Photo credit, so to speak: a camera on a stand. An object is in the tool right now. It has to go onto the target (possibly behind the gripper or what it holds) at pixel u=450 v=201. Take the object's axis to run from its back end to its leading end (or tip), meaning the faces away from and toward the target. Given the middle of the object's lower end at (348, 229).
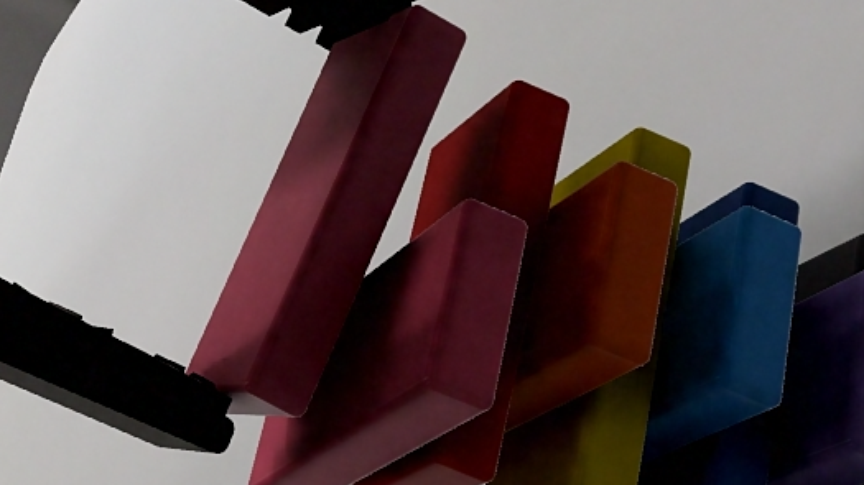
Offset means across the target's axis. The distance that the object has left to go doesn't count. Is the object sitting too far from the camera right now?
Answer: No
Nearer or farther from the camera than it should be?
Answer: nearer
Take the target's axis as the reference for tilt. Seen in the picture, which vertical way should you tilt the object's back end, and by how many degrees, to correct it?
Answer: Down, 6°
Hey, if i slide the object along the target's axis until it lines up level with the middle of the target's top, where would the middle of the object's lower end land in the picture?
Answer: (432, 264)
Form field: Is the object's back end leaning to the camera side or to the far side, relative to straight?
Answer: The back end leans 4° to the camera side.
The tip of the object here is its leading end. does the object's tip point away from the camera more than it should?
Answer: yes
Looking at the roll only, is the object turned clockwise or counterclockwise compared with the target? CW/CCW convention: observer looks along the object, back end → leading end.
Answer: clockwise
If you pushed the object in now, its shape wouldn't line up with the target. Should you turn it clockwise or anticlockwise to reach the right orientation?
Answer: Turn it anticlockwise.
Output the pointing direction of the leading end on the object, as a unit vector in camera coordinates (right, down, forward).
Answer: [0.87, 0.46, 0.19]
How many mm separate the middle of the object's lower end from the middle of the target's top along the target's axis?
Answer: 10 mm
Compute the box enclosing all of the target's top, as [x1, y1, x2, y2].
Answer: [385, 71, 517, 326]
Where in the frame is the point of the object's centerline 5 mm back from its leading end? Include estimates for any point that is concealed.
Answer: (307, 207)
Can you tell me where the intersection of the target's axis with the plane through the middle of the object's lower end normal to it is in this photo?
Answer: (367, 166)
